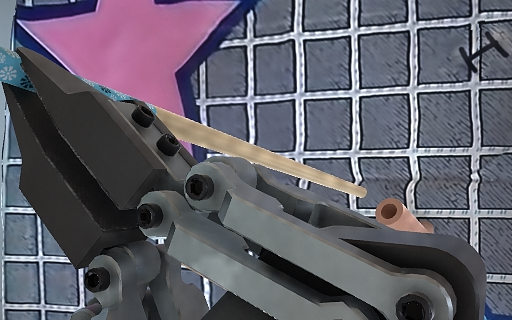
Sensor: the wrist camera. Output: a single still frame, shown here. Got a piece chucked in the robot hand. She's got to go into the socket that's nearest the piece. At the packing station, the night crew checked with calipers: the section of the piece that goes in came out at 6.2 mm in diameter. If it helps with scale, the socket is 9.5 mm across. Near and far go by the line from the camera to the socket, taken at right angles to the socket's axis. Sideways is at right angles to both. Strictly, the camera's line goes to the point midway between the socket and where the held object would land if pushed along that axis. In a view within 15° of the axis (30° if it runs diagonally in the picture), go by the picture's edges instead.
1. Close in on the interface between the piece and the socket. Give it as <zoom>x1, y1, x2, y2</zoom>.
<zoom>330, 140, 430, 240</zoom>
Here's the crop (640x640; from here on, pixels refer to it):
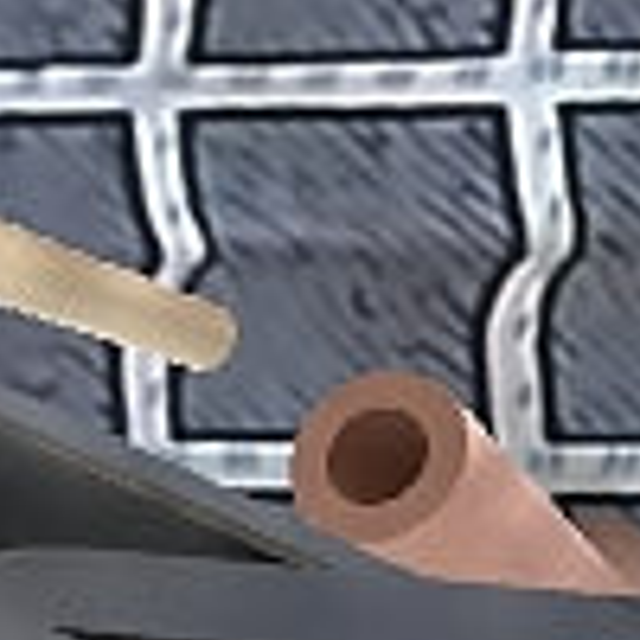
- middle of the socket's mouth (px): [376, 455]
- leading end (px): [210, 338]
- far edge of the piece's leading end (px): [188, 317]
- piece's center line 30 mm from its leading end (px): [42, 278]
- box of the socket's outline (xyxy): [326, 407, 427, 505]
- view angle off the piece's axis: 28 deg
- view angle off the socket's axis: 34 deg
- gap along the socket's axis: 18.6 mm
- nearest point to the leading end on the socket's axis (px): [288, 365]
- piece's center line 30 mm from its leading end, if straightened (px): [48, 177]
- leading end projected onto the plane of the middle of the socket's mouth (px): [301, 427]

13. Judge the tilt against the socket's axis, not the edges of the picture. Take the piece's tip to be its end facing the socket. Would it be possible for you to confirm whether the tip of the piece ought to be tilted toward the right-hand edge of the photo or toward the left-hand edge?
It ought to be tilted toward the left-hand edge.

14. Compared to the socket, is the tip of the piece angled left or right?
Right.

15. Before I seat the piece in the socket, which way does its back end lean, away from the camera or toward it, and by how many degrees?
Toward the camera, by 12 degrees.

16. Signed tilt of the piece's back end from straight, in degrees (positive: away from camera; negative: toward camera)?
-12°

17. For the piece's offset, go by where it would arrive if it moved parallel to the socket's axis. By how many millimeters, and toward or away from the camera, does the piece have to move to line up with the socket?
7.8 mm toward the camera.

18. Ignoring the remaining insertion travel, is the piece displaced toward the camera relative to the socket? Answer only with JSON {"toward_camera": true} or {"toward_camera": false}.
{"toward_camera": false}
